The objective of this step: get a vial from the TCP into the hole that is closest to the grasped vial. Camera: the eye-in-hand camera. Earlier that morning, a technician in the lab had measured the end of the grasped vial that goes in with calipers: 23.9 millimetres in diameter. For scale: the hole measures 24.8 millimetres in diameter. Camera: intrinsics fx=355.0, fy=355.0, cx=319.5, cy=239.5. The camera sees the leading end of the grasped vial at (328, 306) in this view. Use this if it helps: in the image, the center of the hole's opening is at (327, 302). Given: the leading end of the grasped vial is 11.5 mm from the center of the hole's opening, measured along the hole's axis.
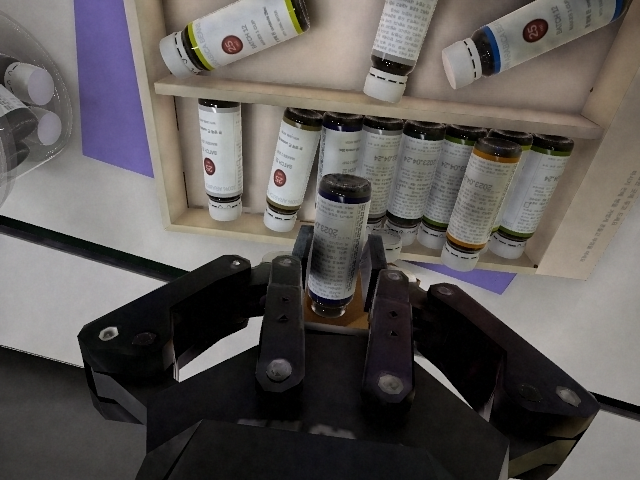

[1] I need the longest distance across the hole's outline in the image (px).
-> 42 px

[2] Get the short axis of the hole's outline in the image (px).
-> 28 px

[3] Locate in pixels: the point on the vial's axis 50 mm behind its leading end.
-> (340, 221)

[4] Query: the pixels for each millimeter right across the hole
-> 1.7

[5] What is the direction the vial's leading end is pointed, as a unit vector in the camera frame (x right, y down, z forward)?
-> [-0.10, 0.89, 0.45]

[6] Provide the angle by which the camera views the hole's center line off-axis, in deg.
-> 48 deg

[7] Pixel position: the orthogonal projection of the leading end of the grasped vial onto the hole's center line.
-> (329, 287)

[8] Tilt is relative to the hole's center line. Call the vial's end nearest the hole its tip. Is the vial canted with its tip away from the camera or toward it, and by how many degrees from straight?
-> Tip toward the camera, 5°

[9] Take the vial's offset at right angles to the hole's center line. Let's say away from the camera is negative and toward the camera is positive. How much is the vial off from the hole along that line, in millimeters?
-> +15.8 mm

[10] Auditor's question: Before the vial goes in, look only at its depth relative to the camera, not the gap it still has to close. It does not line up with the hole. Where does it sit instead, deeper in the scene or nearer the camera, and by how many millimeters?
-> Nearer the camera, 15.8 mm
